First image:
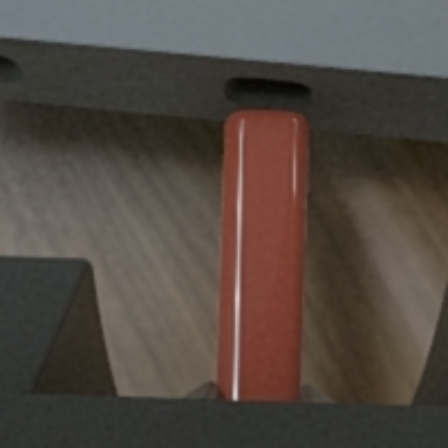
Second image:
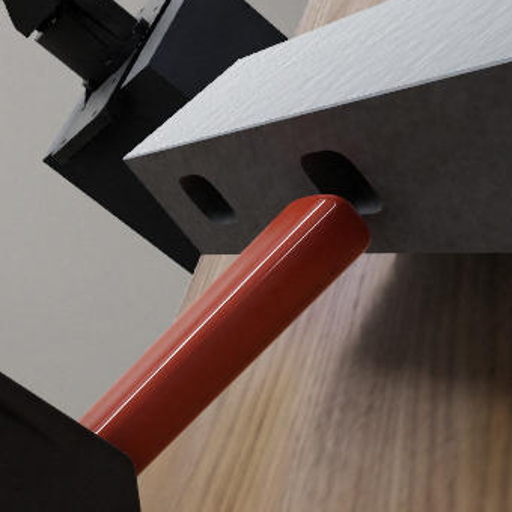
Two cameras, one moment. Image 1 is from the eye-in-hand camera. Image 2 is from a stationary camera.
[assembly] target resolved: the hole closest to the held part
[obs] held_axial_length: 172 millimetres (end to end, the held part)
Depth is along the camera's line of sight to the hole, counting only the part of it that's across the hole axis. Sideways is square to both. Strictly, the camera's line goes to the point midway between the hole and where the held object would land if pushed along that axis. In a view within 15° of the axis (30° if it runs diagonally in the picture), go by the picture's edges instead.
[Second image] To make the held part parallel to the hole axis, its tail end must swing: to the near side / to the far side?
far side
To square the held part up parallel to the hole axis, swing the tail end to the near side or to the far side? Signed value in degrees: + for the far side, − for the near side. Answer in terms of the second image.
+4.5
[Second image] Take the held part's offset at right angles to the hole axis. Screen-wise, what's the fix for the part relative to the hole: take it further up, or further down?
Take it further up on the screen.
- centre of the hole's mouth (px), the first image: (268, 94)
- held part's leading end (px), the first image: (267, 115)
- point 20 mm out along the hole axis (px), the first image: (258, 172)
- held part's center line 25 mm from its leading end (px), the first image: (264, 217)
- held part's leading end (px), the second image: (339, 213)
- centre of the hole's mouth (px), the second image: (340, 183)
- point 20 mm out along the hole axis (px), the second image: (262, 256)
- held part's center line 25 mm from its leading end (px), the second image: (247, 309)
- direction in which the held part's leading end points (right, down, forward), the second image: [0.61, -0.63, 0.47]
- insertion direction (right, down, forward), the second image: [0.66, -0.63, 0.41]
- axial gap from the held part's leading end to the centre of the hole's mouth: 3.8 mm
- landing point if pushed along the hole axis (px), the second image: (353, 200)
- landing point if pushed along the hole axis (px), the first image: (269, 102)
